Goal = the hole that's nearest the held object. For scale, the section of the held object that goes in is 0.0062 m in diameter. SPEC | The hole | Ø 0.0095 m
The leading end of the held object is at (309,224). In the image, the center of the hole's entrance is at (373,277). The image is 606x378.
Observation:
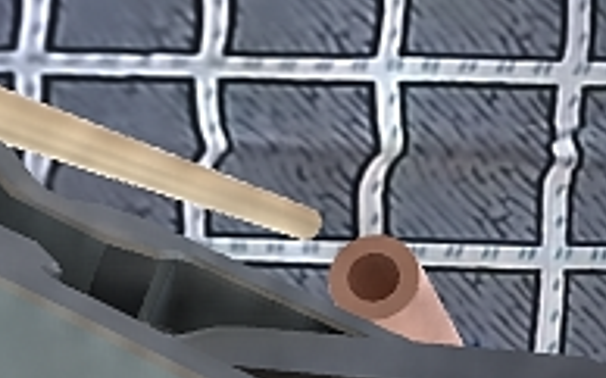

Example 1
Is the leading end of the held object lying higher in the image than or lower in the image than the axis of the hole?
higher
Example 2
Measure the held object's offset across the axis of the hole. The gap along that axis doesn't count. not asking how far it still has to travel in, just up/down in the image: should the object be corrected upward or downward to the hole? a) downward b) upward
a
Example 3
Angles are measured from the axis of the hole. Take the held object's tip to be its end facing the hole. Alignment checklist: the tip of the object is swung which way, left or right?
right
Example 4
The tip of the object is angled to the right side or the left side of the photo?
It is angled to the right side.
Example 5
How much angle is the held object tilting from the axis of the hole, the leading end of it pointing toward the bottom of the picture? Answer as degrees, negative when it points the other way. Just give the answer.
-10
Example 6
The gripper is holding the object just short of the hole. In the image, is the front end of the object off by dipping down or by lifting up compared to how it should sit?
up
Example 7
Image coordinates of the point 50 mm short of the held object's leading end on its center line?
(164,173)
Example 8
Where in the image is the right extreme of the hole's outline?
(400,273)
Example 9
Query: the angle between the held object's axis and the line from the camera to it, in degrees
28°
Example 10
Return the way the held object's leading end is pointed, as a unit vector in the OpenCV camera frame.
[0.60, 0.21, 0.77]
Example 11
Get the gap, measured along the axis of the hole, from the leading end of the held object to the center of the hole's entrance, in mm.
18.6 mm
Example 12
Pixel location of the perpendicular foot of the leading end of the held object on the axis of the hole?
(351,241)
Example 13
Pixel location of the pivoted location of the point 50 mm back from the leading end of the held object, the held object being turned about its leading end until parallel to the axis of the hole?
(229,105)
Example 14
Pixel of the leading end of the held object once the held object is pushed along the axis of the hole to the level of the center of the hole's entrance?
(333,260)
